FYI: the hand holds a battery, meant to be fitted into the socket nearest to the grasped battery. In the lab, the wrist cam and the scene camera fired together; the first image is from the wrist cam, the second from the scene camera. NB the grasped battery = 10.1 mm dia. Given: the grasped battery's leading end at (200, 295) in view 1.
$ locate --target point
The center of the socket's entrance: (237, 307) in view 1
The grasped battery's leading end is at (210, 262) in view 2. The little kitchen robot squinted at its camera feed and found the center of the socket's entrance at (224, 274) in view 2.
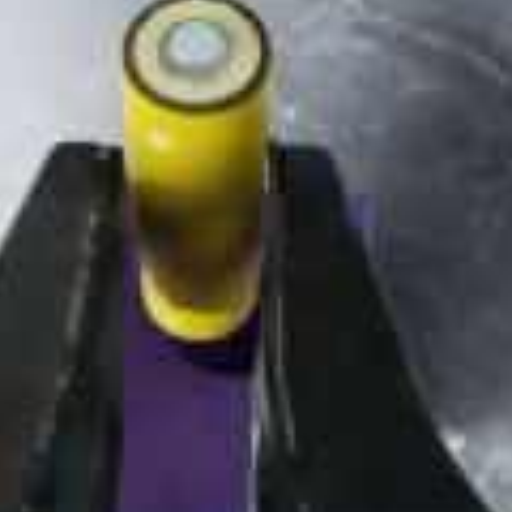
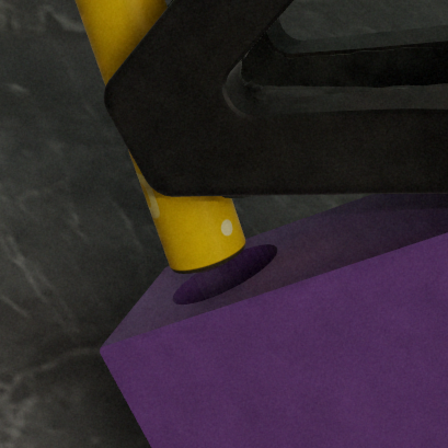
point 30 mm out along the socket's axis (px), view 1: (240, 114)
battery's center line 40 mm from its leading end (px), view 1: (196, 69)
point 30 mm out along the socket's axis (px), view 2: (117, 64)
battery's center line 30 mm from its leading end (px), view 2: (132, 36)
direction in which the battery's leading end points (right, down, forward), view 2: [0.33, 0.87, 0.36]
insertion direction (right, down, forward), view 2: [0.46, 0.84, 0.30]
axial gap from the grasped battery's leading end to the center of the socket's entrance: 3.1 mm
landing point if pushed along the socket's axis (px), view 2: (221, 283)
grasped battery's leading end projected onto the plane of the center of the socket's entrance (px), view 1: (201, 311)
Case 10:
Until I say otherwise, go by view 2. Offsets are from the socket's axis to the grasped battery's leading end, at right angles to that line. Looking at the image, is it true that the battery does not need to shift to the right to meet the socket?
No
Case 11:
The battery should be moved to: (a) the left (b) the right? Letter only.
b
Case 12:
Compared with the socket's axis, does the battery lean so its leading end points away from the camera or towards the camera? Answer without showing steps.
away
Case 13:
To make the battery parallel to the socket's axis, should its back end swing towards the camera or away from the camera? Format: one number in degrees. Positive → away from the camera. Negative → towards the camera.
3
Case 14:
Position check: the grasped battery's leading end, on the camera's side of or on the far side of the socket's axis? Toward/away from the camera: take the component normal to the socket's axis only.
camera's side
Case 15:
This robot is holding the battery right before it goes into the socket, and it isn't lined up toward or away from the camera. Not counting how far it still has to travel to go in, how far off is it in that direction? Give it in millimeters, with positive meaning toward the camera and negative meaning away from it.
+3.2 mm
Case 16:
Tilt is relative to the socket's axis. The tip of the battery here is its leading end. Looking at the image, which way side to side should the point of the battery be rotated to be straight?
Right
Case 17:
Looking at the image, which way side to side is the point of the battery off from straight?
Left
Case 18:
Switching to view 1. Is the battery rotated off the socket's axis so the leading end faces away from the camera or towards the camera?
away
